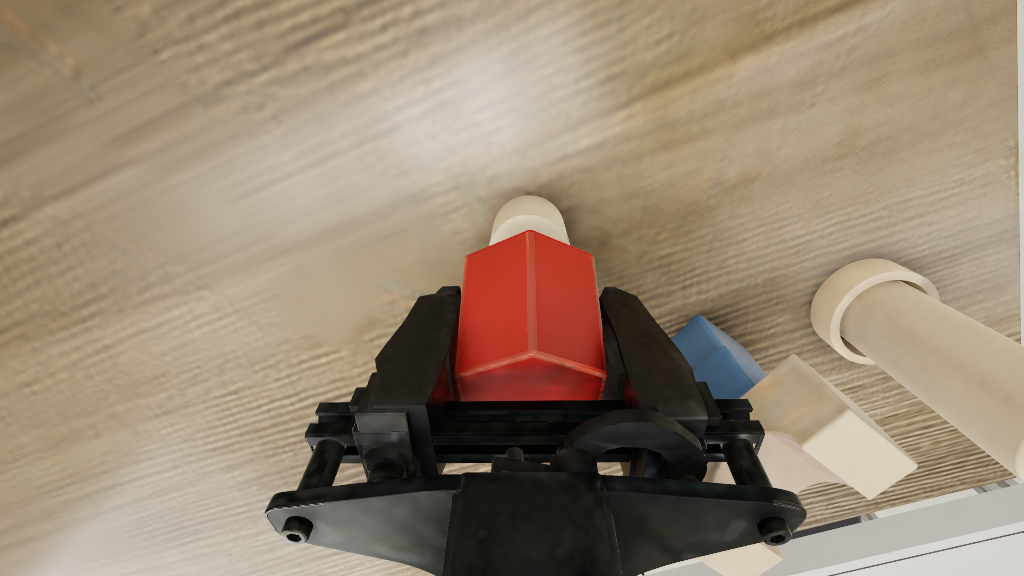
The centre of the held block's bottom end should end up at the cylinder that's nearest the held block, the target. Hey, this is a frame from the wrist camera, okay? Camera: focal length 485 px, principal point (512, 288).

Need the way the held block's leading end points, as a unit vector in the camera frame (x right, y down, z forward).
[0.01, -0.80, 0.59]

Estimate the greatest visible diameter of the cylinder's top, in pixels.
83 px

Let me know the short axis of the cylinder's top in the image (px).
78 px

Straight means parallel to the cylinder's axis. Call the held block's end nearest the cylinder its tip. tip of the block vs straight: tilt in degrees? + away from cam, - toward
-30.6°

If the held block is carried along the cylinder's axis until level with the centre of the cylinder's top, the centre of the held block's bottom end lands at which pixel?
(528, 259)

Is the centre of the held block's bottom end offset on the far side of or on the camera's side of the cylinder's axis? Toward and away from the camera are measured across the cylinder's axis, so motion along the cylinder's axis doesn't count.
far side

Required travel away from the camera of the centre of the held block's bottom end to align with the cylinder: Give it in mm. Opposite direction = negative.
-1.5

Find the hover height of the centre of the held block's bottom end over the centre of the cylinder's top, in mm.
16.6 mm

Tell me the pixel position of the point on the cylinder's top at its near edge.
(528, 213)

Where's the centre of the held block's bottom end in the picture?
(529, 276)

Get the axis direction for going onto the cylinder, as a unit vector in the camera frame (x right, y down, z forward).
[0.03, -0.39, 0.92]

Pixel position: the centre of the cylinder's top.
(529, 254)

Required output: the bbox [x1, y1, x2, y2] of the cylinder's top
[487, 214, 571, 292]

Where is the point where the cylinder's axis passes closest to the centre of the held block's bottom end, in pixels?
(529, 272)

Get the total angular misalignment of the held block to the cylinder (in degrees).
30.6°
